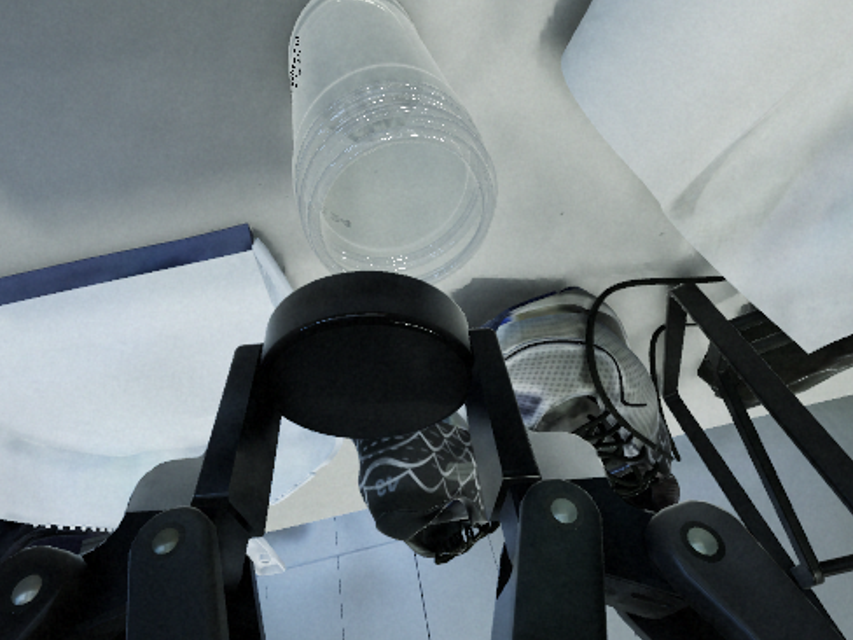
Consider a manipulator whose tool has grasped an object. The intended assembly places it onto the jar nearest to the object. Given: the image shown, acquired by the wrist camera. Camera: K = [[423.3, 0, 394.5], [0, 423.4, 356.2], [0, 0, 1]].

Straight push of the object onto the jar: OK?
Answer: No. Swing the object's rear end 6.6 degrees to the right, pivoting on its leading end. Shift the object 14 mm to the right and 23 mm toward the viewer. Then push it straight on.
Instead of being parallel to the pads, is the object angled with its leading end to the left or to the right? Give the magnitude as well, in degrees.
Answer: Right, 0.3 degrees
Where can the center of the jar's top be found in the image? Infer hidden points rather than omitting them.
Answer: (403, 227)
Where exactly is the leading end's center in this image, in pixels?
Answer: (369, 347)
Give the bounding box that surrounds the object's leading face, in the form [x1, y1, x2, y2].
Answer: [266, 269, 469, 400]
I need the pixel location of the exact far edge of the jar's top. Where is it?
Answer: (413, 294)
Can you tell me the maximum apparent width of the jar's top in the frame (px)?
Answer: 194 px
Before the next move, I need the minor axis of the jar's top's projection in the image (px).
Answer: 163 px
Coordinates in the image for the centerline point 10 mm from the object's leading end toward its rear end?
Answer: (369, 380)
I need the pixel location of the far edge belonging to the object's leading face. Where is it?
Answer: (385, 399)
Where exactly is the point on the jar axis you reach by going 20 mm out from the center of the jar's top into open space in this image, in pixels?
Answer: (421, 287)
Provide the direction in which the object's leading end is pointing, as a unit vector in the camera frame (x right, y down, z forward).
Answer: [-0.05, -0.79, 0.62]
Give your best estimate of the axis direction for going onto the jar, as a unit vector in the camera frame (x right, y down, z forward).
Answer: [-0.17, -0.78, 0.61]
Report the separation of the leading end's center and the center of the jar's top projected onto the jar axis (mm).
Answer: 13 mm
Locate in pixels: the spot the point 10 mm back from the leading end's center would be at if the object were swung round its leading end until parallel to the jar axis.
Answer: (374, 379)
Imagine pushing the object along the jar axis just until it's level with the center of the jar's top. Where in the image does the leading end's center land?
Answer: (362, 309)
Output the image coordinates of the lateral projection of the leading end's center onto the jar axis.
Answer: (415, 265)
